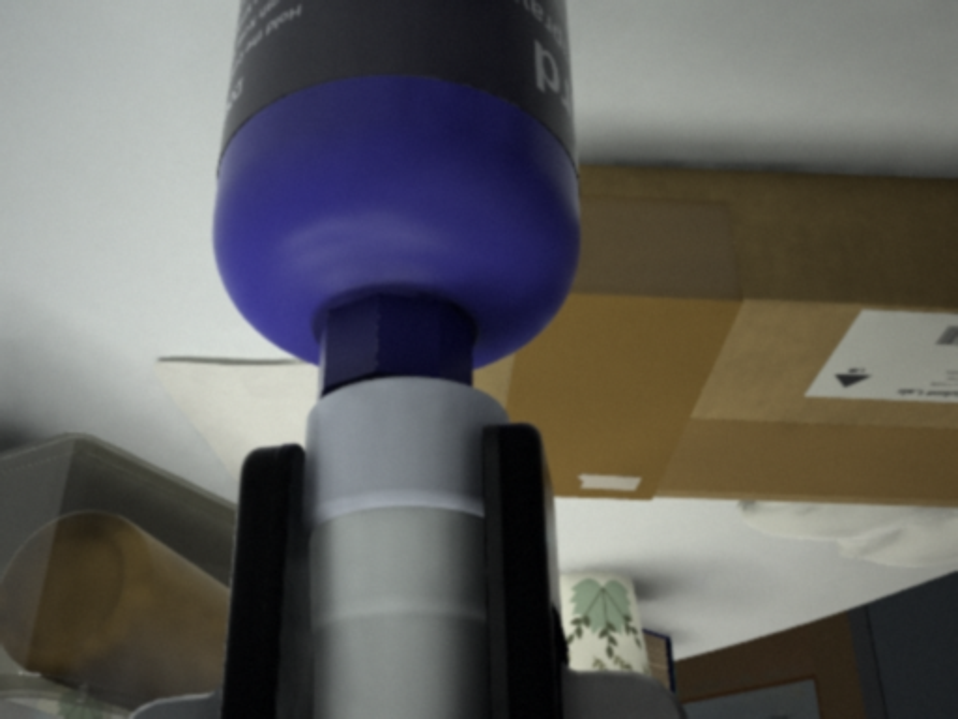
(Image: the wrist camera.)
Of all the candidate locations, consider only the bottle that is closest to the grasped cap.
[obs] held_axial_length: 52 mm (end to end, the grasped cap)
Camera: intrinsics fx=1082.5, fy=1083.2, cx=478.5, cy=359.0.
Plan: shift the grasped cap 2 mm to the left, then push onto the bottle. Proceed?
Yes. It's already straight, so go ahead.
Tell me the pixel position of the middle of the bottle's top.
[394, 409]
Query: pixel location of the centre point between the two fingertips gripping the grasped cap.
[405, 466]
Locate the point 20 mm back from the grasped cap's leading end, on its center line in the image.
[407, 580]
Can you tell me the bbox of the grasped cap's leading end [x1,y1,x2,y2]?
[306, 375, 510, 461]
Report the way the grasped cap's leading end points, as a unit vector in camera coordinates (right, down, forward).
[-0.02, -0.88, 0.47]
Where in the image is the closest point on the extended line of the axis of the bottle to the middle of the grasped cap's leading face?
[393, 423]
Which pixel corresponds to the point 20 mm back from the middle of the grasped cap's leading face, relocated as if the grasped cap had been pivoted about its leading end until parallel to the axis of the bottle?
[405, 579]
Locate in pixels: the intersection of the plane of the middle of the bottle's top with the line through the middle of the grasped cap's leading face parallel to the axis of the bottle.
[409, 408]
